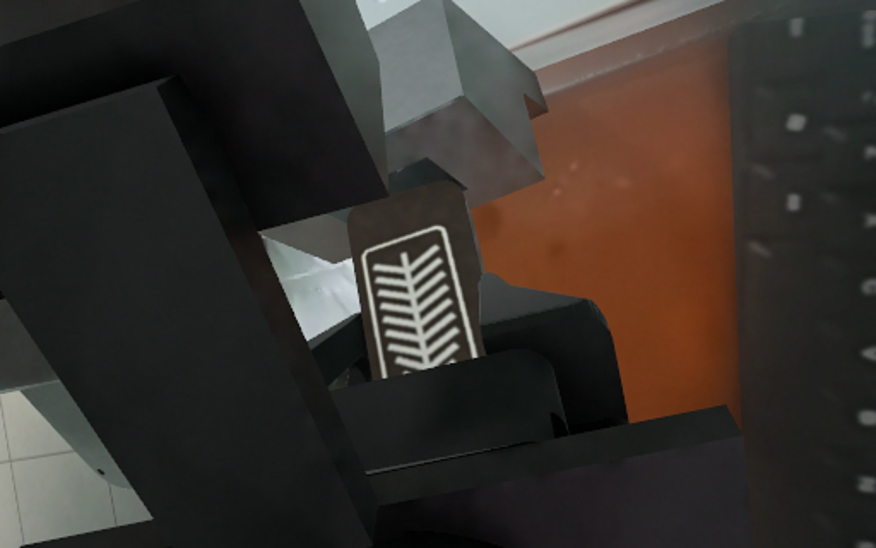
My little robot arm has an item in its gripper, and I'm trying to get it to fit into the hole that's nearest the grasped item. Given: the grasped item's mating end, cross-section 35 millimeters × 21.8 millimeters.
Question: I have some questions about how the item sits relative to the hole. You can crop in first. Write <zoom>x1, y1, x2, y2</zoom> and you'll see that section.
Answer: <zoom>270, 80, 590, 400</zoom>
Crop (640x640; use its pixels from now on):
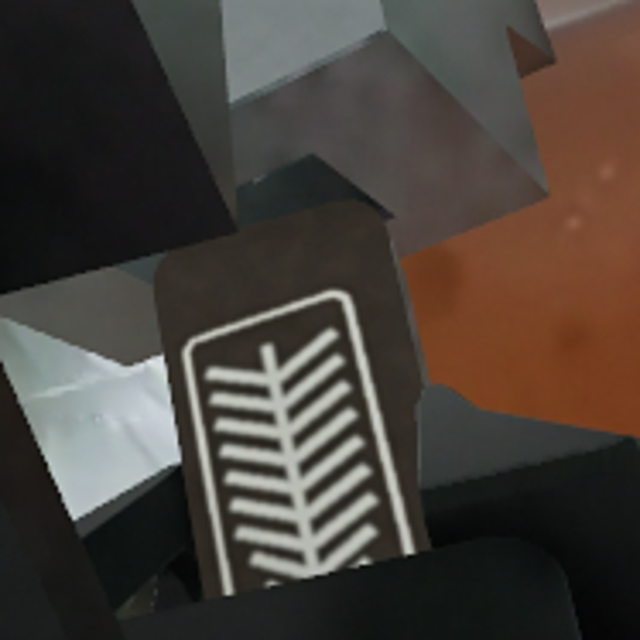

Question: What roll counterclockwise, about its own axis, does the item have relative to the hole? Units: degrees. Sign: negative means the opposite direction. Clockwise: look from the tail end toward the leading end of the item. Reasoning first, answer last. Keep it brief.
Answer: Across its leading end, its midline runs from (180, 273) to (373, 220)
Matched to the hole, that would run from (193, 281) to (364, 210)
So it's rolled about 18° clockwise
Final answer: -18

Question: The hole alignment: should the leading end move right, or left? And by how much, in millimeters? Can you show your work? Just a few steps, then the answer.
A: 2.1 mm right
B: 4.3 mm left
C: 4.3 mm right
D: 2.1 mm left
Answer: Leading end at (276, 247), hole at (245, 235)
Gap along the axis ≈ 2.9 mm
Pushed straight in, it lands at (273, 230)
Its miss has a component of 28.5 px right
Scale that way ≈ 6.58 px/mm
Offset = 28.5 / 6.58 = 4.3 mm
Final answer: B

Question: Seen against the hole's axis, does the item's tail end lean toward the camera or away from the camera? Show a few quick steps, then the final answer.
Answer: Leading end at (276, 247)
30 mm back along its center line: (317, 435)
If it were straight, that would be at (309, 431)
The difference has a component of 6.1 px away from the camera
At about 2.25 px/mm, that's 6.1 / 2.25 = 2.7 mm
Its tail end leans asin(2.7 / 30) = 5° that way, so its leading end points toward the camera
Final answer: Away

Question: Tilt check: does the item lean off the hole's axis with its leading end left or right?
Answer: Left

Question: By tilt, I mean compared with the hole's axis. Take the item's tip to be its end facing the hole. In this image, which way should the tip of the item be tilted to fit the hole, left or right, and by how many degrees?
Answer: Right, 2 degrees

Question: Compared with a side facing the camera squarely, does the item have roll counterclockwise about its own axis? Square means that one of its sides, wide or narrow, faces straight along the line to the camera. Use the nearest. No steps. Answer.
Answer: Yes
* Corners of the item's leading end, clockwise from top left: (159, 249), (362, 193), (383, 244), (199, 294)
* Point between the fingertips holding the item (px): (317, 465)
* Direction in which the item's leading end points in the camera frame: [-0.21, -0.94, 0.27]
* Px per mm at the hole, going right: 6.6
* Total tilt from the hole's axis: 6 degrees
